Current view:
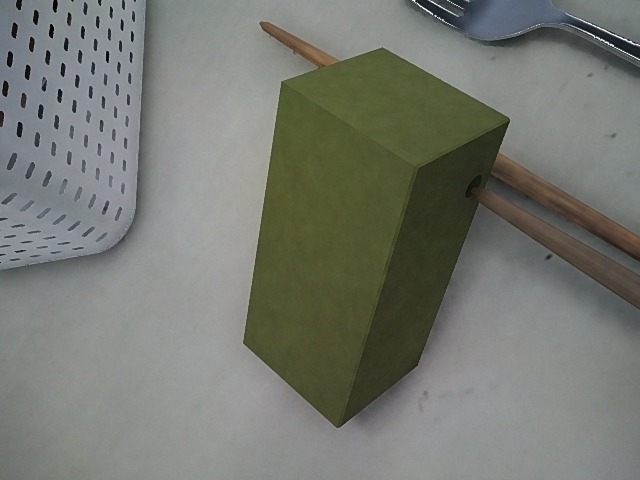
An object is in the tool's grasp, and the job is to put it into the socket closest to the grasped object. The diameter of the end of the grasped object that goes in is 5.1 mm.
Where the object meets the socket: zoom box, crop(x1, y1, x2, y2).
crop(450, 140, 570, 260)
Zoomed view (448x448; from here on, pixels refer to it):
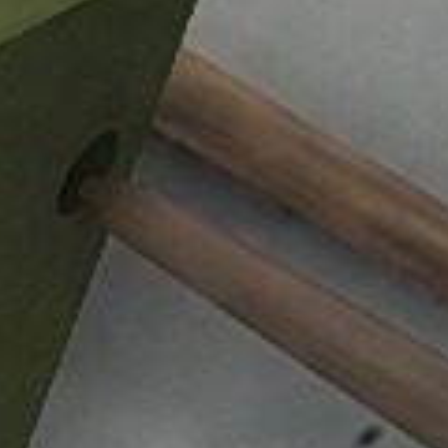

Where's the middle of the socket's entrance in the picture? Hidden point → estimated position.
[87, 173]

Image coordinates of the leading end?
[84, 184]

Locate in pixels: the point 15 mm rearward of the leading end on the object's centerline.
[291, 311]

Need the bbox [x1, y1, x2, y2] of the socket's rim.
[56, 130, 118, 215]

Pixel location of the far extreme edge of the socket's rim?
[101, 182]

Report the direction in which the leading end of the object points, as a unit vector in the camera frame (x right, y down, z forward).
[-0.74, -0.54, 0.40]

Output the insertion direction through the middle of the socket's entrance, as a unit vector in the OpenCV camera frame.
[-0.71, -0.54, 0.46]

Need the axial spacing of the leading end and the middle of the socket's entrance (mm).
0

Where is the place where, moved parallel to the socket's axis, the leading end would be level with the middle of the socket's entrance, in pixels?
[82, 183]

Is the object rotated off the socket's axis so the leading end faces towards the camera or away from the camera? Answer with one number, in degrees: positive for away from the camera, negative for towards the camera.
-4
